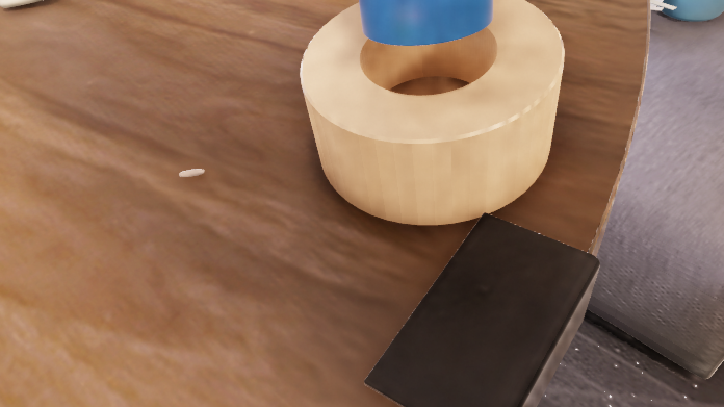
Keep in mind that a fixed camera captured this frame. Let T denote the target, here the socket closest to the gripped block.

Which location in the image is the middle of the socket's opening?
(427, 51)

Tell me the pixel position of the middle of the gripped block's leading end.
(426, 22)

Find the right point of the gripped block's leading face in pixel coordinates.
(492, 15)

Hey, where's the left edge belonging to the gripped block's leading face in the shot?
(362, 29)

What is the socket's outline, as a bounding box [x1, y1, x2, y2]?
[359, 12, 497, 95]

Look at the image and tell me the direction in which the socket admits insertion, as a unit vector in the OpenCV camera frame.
[0.15, 0.63, 0.77]

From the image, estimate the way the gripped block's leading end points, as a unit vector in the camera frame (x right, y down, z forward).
[0.13, 0.81, 0.58]

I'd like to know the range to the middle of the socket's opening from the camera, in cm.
14.7 cm

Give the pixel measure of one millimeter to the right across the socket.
4.3

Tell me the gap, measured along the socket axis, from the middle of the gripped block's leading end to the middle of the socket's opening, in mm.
6

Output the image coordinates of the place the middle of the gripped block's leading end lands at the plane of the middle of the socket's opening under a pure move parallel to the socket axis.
(427, 46)

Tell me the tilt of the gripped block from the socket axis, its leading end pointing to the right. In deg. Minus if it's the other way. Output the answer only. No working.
0

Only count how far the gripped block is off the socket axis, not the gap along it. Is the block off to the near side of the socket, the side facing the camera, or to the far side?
far

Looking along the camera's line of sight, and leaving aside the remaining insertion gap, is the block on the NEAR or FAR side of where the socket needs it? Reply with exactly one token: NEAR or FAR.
FAR

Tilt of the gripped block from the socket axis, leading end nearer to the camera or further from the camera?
nearer

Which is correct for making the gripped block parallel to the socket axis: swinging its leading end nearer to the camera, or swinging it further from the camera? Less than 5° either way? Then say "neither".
further
